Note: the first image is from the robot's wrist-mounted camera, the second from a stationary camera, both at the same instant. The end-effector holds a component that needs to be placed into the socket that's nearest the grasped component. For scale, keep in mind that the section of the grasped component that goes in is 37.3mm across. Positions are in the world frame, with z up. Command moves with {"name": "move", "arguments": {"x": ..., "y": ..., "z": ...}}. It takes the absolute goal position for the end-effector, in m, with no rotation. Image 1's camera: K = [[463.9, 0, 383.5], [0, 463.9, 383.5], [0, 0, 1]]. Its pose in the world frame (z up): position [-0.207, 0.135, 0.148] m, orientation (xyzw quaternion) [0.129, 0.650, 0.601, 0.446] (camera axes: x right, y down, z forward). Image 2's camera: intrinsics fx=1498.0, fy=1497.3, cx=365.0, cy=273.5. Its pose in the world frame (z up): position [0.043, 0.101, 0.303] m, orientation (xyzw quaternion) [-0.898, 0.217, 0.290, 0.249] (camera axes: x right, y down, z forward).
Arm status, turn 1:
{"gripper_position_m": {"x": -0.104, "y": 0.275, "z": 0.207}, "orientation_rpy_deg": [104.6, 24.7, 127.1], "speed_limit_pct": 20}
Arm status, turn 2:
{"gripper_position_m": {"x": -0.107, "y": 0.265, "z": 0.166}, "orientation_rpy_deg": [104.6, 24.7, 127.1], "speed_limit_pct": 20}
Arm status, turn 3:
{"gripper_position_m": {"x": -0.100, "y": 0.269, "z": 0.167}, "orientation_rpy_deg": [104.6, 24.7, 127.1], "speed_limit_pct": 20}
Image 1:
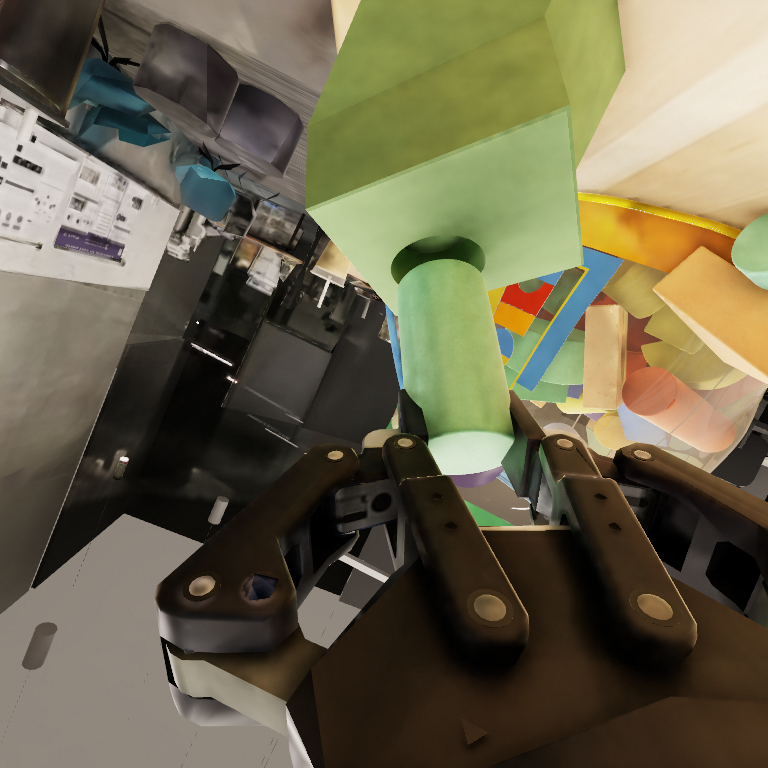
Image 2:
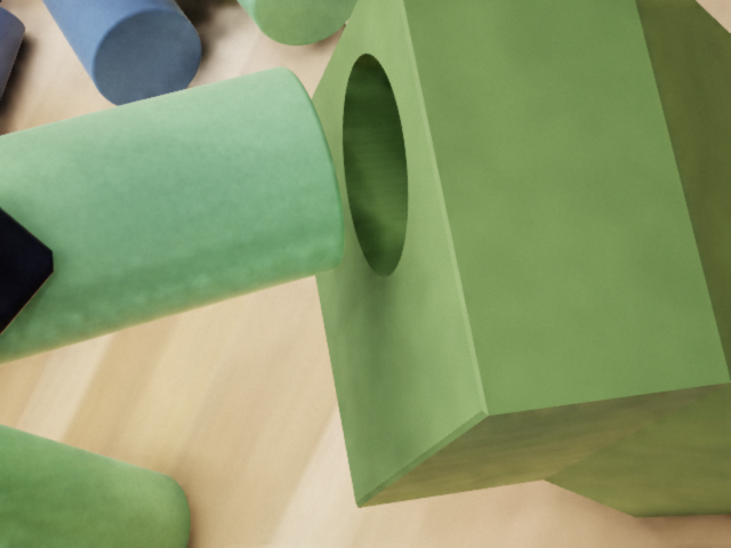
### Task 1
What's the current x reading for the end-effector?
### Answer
-0.100 m
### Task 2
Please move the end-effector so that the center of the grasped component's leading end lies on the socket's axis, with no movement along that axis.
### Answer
{"name": "move", "arguments": {"x": -0.100, "y": 0.268, "z": 0.167}}
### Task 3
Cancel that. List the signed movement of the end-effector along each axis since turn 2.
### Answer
{"x": 0.007, "y": 0.004, "z": 0.001}
